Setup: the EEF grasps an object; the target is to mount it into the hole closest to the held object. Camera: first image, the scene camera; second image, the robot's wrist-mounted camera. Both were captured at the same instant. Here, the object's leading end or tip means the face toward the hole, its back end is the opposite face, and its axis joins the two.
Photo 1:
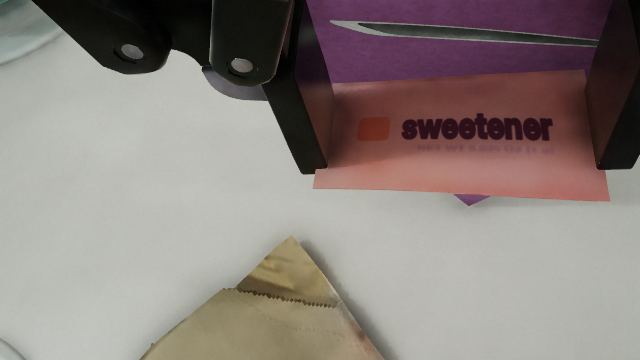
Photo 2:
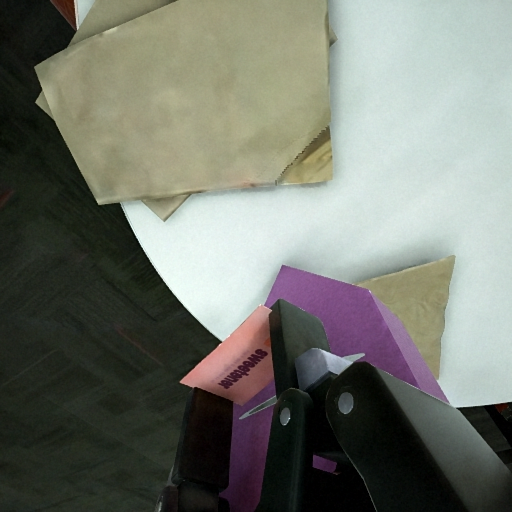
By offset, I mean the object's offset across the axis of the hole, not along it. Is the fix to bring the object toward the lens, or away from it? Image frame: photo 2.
Away from the lens, 4 mm.
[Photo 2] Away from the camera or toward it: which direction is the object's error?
Toward the camera.
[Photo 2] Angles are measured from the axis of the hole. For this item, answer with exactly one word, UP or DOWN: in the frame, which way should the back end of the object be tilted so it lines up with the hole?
UP
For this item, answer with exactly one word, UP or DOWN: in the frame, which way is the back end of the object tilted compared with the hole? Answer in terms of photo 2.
DOWN
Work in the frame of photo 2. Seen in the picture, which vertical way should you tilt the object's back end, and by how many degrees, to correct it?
Up, 9°
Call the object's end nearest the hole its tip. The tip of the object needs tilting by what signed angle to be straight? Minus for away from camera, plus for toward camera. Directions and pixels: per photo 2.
-4°
